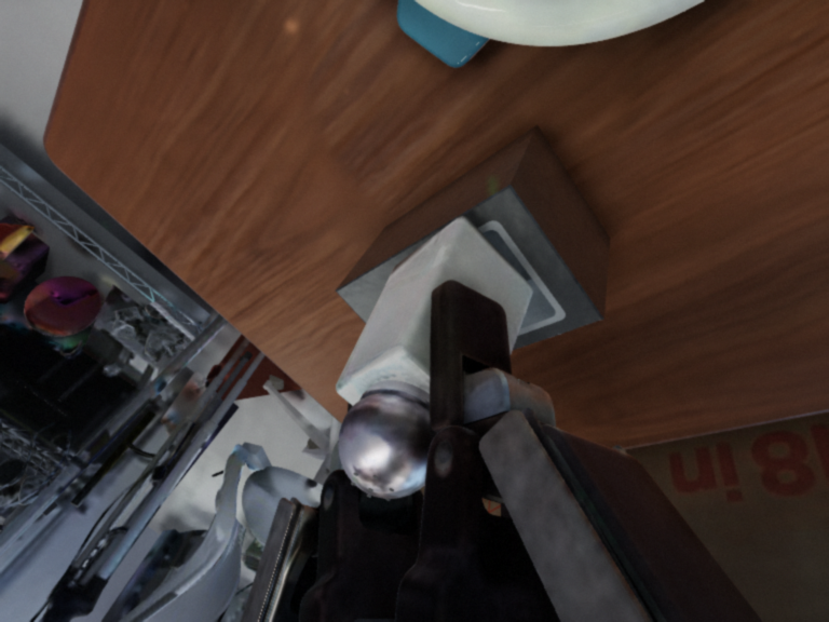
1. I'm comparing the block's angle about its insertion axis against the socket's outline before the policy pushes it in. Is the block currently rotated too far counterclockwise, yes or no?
Yes.

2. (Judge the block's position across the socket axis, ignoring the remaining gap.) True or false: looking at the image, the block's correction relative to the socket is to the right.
True

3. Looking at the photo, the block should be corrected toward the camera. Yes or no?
No
